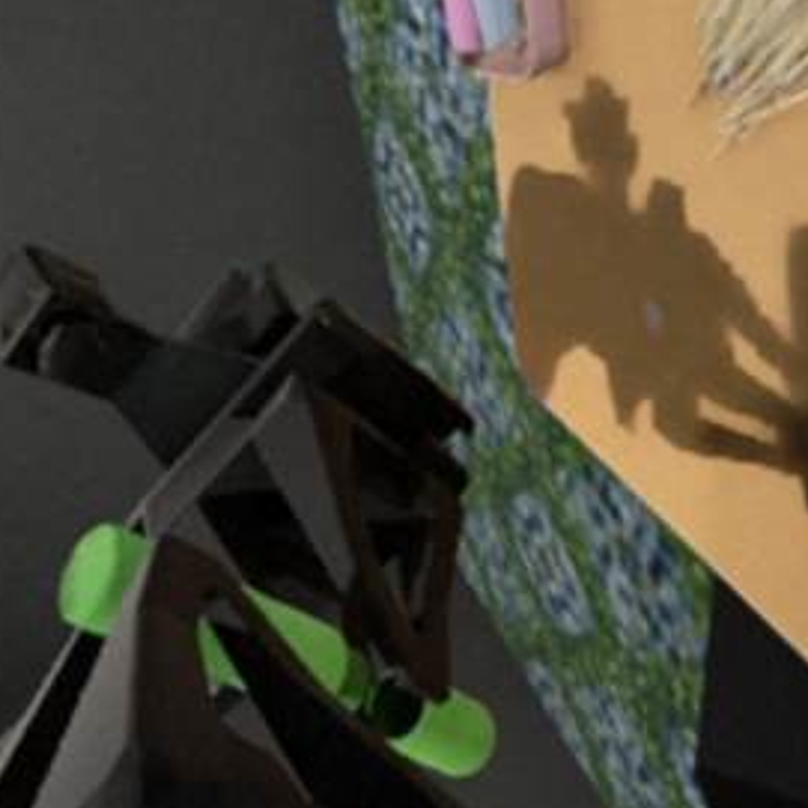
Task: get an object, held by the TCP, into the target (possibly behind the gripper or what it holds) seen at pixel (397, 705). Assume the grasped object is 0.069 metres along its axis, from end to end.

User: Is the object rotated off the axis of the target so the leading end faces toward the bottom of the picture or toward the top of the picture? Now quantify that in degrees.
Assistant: 2 degrees up
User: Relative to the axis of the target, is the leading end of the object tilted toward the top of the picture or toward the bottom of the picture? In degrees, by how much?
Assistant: 2 degrees up
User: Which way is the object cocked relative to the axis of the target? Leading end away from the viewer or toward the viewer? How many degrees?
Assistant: 4 degrees away
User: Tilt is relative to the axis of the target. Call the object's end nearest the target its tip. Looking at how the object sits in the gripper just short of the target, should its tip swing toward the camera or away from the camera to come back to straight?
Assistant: Its tip should swing 4° toward the camera.
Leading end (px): (345, 681)
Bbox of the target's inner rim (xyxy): [370, 672, 425, 740]
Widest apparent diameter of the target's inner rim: 70 px
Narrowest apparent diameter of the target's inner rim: 52 px
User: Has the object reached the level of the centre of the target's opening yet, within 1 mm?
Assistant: No
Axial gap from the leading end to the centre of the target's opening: 17.1 mm
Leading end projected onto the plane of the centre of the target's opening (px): (395, 706)
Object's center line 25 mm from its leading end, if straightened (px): (262, 640)
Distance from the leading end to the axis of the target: 0.5 mm
